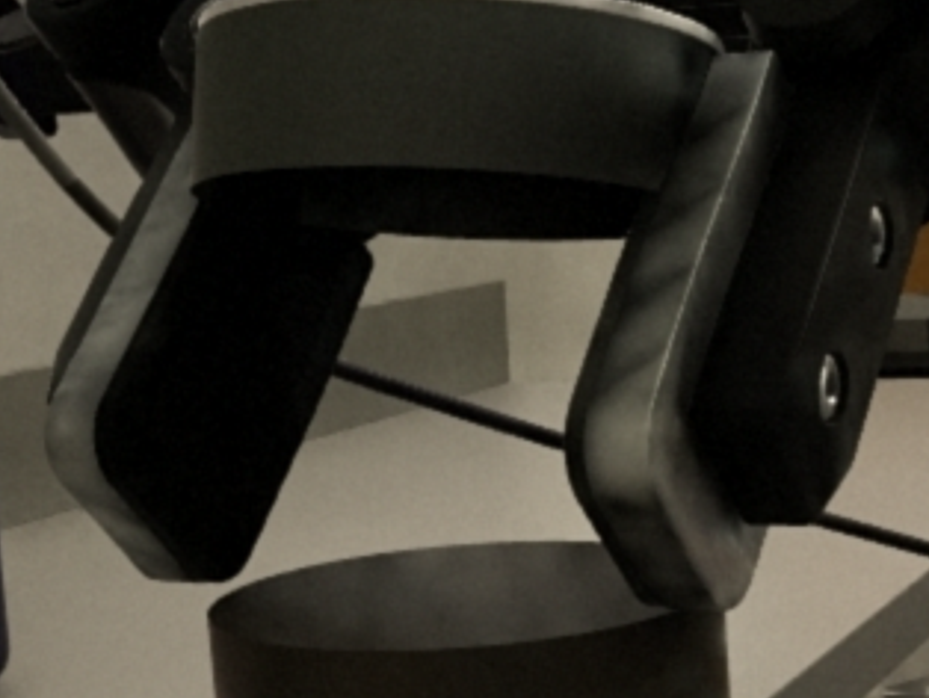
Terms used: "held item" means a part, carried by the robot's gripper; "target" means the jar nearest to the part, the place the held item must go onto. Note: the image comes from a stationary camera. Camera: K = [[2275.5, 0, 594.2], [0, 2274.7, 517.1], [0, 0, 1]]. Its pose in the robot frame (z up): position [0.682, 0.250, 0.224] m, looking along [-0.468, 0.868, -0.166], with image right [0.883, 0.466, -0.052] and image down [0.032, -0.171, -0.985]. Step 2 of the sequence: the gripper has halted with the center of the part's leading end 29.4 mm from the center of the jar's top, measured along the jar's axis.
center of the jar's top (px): (466, 587)
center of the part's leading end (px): (456, 207)
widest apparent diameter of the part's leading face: 528 px
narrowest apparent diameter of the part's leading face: 70 px
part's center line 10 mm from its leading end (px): (461, 78)
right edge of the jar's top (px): (724, 570)
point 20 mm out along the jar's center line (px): (450, 332)
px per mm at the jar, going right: 12.8
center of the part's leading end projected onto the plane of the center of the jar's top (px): (479, 580)
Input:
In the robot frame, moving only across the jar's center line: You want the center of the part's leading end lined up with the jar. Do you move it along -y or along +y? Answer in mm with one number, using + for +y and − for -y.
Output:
-2.5
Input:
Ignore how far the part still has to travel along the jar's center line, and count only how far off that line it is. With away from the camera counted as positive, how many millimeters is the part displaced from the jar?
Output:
2.3 mm
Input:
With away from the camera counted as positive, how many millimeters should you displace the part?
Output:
-2.3 mm
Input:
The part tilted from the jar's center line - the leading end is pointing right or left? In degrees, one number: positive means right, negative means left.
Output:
-6
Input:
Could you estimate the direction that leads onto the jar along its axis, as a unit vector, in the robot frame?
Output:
[0.00, 0.00, -1.00]
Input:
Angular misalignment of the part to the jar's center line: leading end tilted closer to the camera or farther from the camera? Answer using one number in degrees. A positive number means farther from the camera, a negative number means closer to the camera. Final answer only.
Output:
-9
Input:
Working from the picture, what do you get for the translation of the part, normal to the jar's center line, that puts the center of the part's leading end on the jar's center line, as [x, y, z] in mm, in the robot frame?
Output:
[0.3, -2.5, 0.0]
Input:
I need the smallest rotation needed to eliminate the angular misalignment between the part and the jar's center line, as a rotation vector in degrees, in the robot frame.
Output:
[11, 0, 0]
